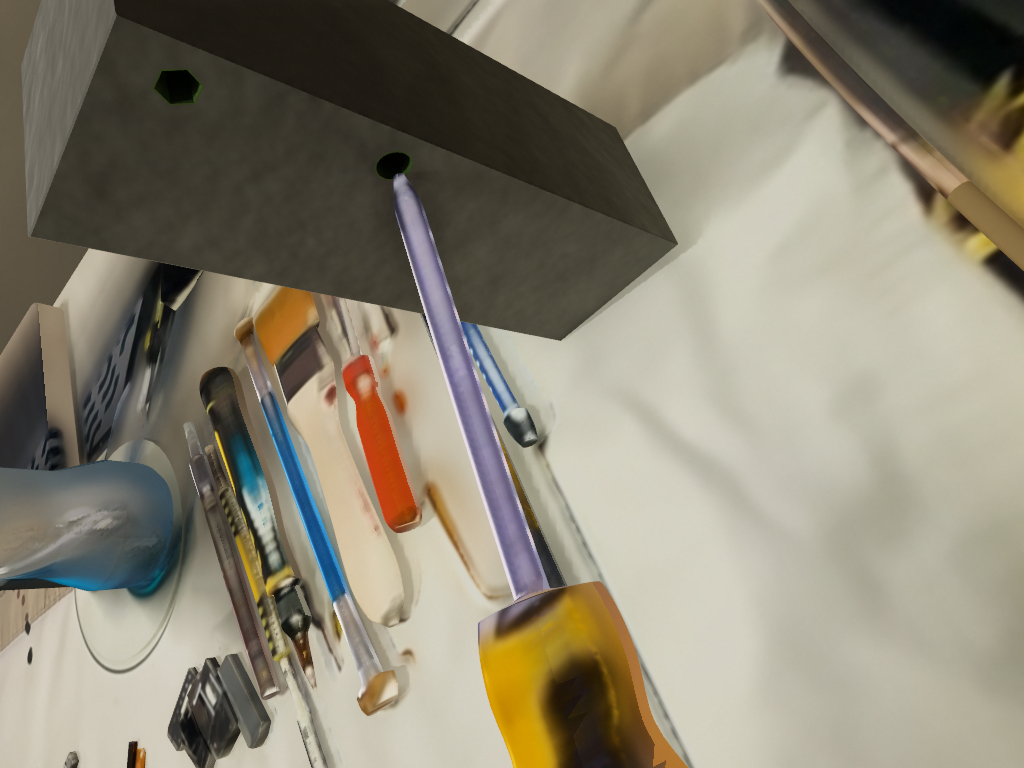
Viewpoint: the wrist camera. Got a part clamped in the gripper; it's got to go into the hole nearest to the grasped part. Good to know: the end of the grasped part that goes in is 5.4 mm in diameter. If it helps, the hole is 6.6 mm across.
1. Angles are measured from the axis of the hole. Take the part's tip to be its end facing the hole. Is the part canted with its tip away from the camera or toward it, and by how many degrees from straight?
Tip toward the camera, 2°
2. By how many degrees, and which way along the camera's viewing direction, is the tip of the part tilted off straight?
2° toward the camera
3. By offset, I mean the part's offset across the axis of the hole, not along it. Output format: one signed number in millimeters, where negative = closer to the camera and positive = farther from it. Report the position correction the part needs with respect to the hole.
-2.1
